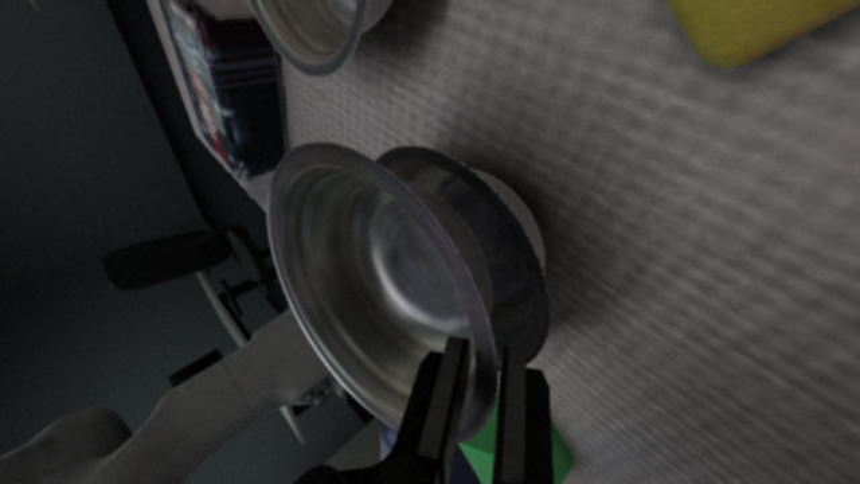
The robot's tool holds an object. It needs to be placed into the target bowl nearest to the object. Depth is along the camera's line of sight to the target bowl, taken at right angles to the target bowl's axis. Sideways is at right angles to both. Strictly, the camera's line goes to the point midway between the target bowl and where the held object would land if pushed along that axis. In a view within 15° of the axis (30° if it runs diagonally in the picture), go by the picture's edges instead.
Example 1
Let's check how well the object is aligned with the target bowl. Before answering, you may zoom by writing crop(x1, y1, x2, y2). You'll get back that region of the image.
crop(200, 24, 660, 484)
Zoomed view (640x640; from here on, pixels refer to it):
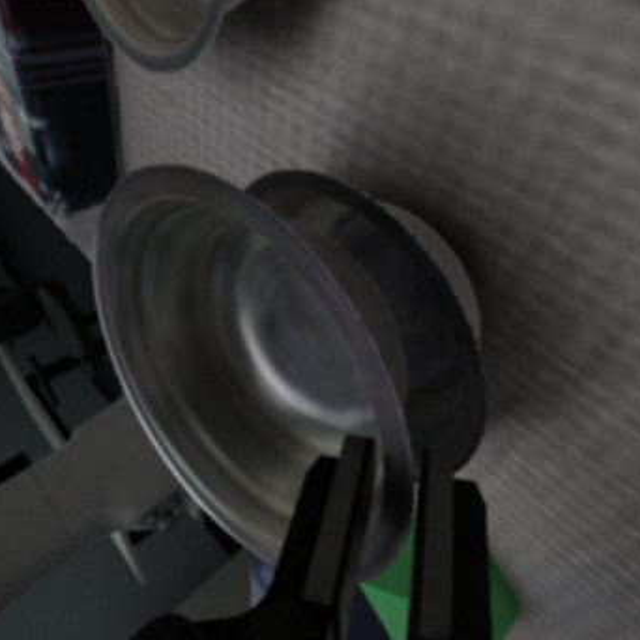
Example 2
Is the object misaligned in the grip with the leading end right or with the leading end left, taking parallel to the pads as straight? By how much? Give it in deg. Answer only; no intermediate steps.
25° right
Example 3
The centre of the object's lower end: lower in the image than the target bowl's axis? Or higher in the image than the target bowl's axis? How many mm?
5.4 mm higher
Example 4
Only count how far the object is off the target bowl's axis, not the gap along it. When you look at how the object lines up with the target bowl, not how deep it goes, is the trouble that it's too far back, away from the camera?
No
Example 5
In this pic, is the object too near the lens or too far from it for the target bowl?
Too near
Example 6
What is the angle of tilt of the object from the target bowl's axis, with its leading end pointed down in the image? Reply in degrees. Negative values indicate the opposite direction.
+1
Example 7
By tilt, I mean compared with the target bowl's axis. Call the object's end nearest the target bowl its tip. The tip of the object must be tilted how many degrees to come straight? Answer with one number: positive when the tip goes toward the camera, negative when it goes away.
+9°
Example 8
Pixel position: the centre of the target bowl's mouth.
(329, 338)
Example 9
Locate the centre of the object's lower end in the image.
(312, 332)
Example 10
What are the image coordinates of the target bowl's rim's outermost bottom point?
(415, 466)
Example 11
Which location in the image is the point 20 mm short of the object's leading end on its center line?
(274, 356)
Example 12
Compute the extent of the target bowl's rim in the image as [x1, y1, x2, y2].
[236, 191, 465, 466]
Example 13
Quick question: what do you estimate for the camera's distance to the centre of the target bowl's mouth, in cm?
18.8 cm
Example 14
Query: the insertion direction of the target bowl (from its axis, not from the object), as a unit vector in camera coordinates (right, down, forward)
[0.70, -0.43, 0.57]
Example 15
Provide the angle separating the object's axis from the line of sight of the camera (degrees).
49
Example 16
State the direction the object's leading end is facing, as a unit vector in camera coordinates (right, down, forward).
[0.63, -0.36, 0.69]
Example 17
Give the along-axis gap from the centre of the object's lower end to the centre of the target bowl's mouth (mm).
11.2
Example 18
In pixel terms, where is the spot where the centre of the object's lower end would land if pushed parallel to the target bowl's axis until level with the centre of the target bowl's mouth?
(333, 318)
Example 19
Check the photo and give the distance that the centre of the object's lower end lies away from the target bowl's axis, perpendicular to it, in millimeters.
11.1
